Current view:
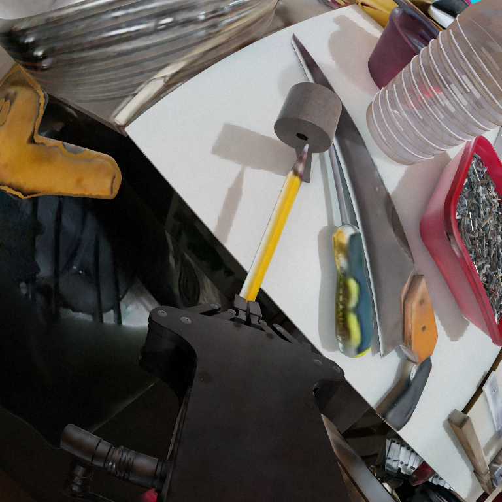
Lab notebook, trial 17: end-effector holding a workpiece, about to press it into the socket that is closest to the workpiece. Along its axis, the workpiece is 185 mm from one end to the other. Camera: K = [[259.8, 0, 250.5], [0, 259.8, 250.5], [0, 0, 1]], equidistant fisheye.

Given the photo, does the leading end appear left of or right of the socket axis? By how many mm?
right, 4.9 mm

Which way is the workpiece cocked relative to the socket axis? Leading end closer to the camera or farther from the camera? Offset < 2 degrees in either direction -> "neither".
closer

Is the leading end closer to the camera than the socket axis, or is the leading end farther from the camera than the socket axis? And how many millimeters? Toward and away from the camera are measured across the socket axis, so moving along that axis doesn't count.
farther, 5.6 mm

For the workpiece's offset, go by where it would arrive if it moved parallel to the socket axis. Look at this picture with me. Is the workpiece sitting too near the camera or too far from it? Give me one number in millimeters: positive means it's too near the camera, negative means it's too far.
-5.6 mm

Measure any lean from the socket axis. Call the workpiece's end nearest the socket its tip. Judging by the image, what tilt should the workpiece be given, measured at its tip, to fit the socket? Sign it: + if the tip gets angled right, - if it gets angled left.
-2°

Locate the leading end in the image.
(307, 144)

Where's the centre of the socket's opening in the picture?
(302, 136)

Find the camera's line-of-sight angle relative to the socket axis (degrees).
58 degrees

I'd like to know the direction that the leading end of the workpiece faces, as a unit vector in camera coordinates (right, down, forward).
[0.37, -0.93, -0.03]

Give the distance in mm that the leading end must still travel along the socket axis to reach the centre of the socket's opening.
0.8 mm

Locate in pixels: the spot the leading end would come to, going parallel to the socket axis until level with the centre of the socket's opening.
(307, 143)

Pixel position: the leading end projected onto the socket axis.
(301, 137)
